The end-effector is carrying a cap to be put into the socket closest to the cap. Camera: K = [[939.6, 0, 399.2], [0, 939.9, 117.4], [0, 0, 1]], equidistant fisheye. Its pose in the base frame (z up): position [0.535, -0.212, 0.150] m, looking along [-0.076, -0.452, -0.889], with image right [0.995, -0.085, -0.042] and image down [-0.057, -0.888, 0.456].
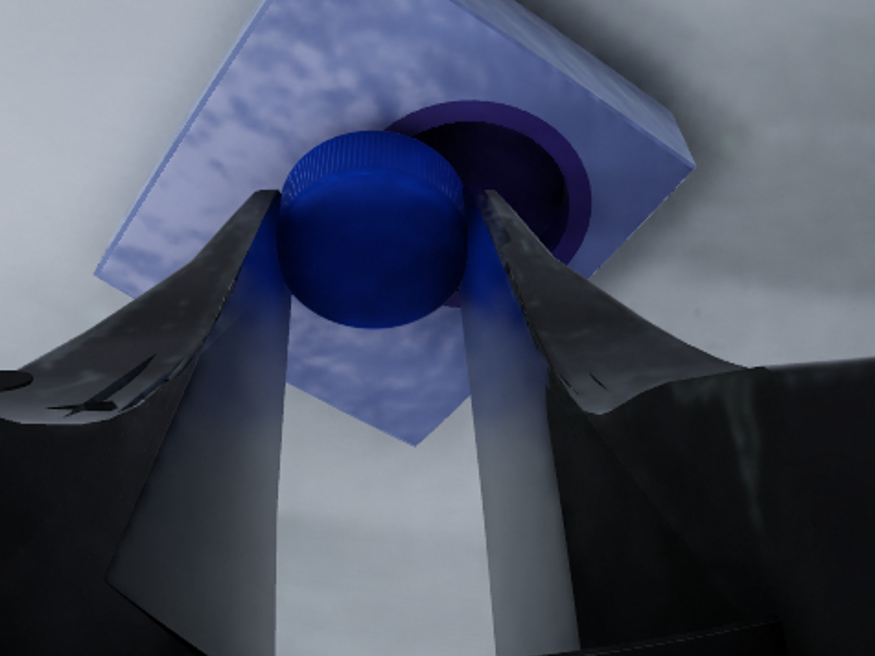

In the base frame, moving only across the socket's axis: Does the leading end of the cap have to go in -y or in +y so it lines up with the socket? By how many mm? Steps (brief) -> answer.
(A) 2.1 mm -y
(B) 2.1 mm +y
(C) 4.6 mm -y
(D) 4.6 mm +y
Move right ≈ 15.6 mm, along [0.99, -0.11, 0.00]
Move away from the camera ≈ 0.4 mm, along [-0.11, -0.99, 0.00]
y: 15.6 × -0.11 + 0.4 × -0.99 = -2.1 mm
Final answer: A

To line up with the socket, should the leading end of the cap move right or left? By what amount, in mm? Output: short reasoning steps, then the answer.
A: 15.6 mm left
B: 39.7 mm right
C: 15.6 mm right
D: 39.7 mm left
Leading end at (373, 213), socket at (468, 211)
Gap along the axis ≈ 2.3 mm
Pushed straight in, it lands at (374, 205)
Its miss has a component of 95.1 px left
Scale that way ≈ 6.09 px/mm
Offset = 95.1 / 6.09 = 15.6 mm
Final answer: C

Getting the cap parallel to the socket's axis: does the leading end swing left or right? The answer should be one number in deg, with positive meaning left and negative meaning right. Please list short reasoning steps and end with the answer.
Leading end at (373, 213)
10 mm back along its center line: (372, 248)
If it were straight, that would be at (368, 248)
The difference has a component of 3.6 px right
At about 6.52 px/mm, that's 3.6 / 6.52 = 0.6 mm
Its tail end leans asin(0.6 / 10) = 3° that way, so its leading end points left
Final answer: -3

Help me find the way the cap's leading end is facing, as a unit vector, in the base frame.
[-0.06, 0.00, -1.00]

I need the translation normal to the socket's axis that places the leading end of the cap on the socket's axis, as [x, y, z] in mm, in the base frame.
[15.5, -2.0, 0.0]

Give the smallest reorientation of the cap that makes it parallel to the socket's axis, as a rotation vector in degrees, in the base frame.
[0, -3, 0]

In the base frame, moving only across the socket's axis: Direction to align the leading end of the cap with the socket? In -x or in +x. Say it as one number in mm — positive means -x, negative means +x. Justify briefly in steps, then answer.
Move right ≈ 15.6 mm, along [0.99, -0.11, 0.00]
Move away from the camera ≈ 0.4 mm, along [-0.11, -0.99, 0.00]
x: 15.6 × 0.99 + 0.4 × -0.11 = 15.4 mm
Final answer: -15.4

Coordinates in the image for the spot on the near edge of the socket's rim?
(475, 121)

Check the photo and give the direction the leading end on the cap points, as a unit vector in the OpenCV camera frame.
[-0.01, -0.45, 0.89]

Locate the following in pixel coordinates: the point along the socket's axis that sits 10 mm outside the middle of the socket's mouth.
(470, 246)
